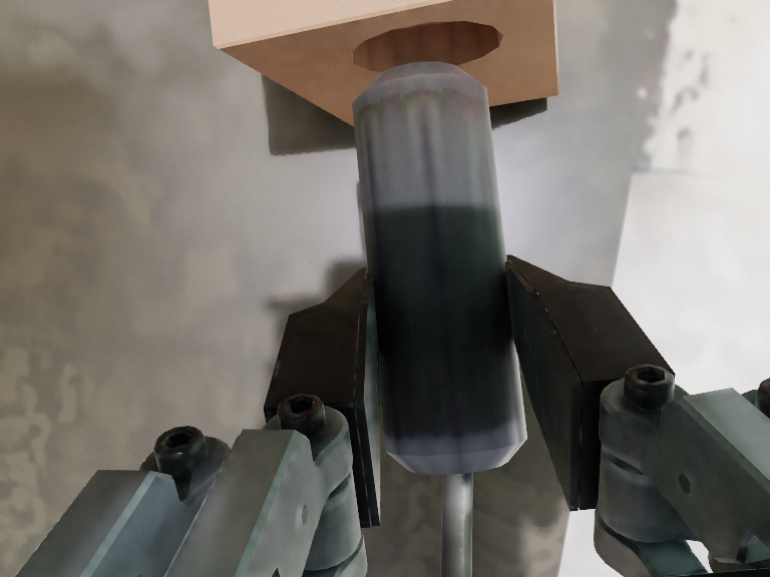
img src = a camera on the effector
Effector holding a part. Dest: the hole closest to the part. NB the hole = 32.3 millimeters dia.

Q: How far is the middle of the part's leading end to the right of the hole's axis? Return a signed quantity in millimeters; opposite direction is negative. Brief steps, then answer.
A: Leading end at [417, 80], hole at [426, 49]
Gap along the axis ≈ 7.5 mm
Pushed straight in, it lands at [414, 43]
Its miss has a component of 11.5 px left
Scale that way ≈ 4.86 px/mm
Offset = 11.5 / 4.86 = 2.4 mm
Answer: -2.4
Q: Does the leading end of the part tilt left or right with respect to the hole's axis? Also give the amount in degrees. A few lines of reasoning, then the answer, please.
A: Leading end at [417, 80]
50 mm back along its center line: [439, 325]
If it were straight, that would be at [443, 324]
The difference has a component of 3.7 px left
At about 4.98 px/mm, that's 3.7 / 4.98 = 0.7 mm
Its tail end leans asin(0.7 / 50) = 1° that way, so its leading end points right
Answer: Right, 1°
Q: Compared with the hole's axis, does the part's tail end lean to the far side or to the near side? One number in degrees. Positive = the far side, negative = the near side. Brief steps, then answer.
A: Leading end at [417, 80]
50 mm back along its center line: [439, 325]
If it were straight, that would be at [443, 324]
The difference has a component of 2.6 px to the near side
At about 0.46 px/mm, that's 2.6 / 0.46 = 5.7 mm
Its tail end leans asin(5.7 / 50) = 7° that way, so its leading end points to the far side
Answer: -7
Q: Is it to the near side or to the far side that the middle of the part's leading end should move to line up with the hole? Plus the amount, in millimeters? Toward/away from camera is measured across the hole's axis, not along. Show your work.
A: Leading end at [417, 80], hole at [426, 49]
Gap along the axis ≈ 7.5 mm
Pushed straight in, it lands at [414, 43]
Its miss has a component of 7.9 px to the near side
Scale that way ≈ 1.54 px/mm
Offset = 7.9 / 1.54 = 5.1 mm
Answer: Far side, 5.1 mm
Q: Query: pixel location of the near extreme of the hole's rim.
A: [424, 22]
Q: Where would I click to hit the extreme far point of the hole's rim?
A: [427, 71]
